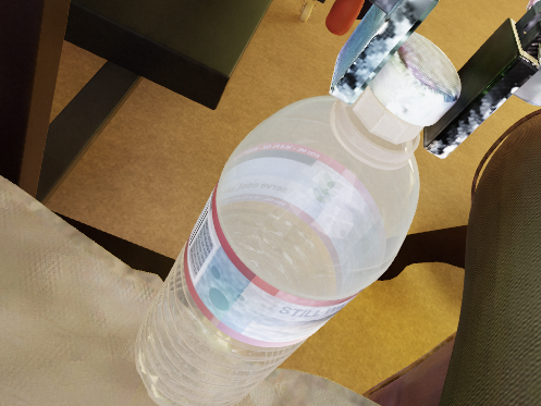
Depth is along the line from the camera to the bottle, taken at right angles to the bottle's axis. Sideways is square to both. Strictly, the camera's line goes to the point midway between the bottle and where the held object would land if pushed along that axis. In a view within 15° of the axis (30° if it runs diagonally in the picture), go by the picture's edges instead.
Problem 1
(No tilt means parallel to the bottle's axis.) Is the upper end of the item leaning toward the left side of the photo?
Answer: No
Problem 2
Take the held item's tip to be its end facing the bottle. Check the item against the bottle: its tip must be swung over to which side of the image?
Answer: Right
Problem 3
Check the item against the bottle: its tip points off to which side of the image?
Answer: Left
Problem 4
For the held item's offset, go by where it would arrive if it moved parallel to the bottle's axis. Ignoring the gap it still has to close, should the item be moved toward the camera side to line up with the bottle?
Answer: Yes
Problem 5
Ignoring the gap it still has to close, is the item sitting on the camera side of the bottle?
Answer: No
